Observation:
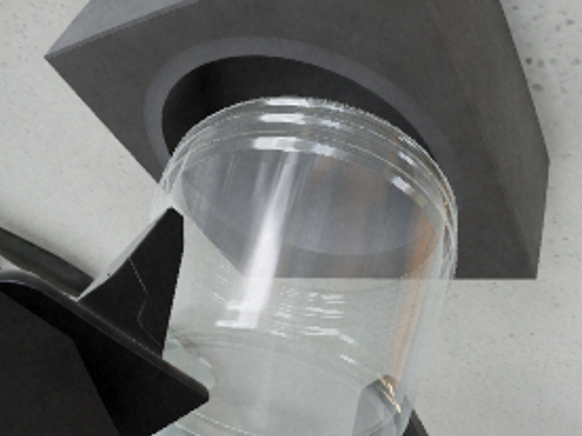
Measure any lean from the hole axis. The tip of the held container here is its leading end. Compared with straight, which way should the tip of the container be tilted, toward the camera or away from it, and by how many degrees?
Toward the camera, 8.8°
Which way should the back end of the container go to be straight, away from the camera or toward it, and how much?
Away from the camera, 8.8 degrees.
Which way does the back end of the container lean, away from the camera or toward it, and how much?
Toward the camera, 8.8 degrees.
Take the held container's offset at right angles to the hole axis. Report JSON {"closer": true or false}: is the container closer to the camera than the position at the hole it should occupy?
{"closer": false}
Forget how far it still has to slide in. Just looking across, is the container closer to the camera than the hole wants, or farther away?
farther away
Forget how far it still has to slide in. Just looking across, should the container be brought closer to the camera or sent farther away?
closer
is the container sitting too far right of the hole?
yes
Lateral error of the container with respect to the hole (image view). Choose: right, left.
Right
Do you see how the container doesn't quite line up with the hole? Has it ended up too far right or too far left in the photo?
It's ended up too far right.
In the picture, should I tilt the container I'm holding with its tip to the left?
No
